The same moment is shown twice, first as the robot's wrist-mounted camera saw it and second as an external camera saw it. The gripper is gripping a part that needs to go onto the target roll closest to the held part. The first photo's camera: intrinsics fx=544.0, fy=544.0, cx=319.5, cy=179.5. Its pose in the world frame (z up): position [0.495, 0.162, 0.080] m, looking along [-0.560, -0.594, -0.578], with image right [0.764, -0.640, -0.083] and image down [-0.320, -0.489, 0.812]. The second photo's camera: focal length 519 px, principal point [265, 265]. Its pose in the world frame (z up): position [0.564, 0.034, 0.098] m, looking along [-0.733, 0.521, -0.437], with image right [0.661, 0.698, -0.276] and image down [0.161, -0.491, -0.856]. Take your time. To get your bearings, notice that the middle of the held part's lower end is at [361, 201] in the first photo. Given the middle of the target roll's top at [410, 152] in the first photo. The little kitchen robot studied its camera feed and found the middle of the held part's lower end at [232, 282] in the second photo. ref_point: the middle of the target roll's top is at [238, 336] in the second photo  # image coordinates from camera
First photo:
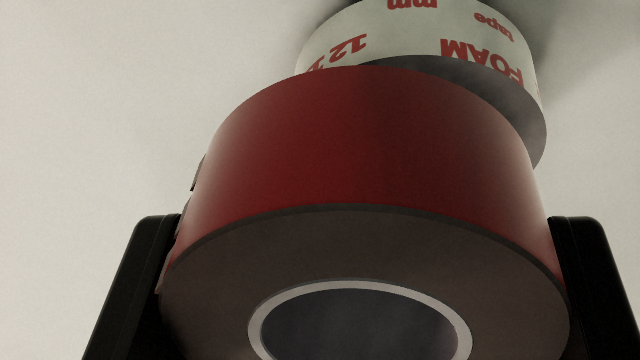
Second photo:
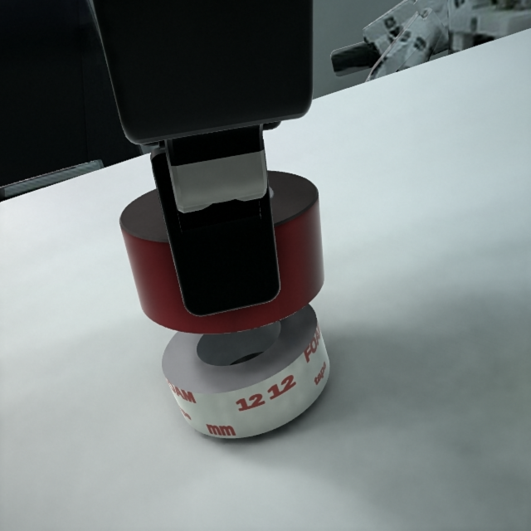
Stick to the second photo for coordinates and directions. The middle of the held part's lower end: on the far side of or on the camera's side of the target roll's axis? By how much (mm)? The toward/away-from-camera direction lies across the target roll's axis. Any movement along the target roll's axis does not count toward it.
far side, 8.0 mm

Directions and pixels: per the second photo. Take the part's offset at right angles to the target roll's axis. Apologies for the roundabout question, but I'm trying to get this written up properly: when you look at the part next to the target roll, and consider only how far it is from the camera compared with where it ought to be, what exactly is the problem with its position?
It's too far from the camera

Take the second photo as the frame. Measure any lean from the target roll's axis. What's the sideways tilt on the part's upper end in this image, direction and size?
Right, 9°
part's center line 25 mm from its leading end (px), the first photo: [356, 340]
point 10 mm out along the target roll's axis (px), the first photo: [411, 198]
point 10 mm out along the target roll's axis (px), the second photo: [227, 307]
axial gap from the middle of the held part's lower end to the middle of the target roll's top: 12.9 mm
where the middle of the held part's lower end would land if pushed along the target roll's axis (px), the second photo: [245, 318]
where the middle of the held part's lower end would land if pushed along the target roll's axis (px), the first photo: [364, 140]

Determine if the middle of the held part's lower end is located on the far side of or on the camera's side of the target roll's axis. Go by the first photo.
camera's side

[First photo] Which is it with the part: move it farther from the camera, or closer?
Move it farther from the camera, 3.2 mm.
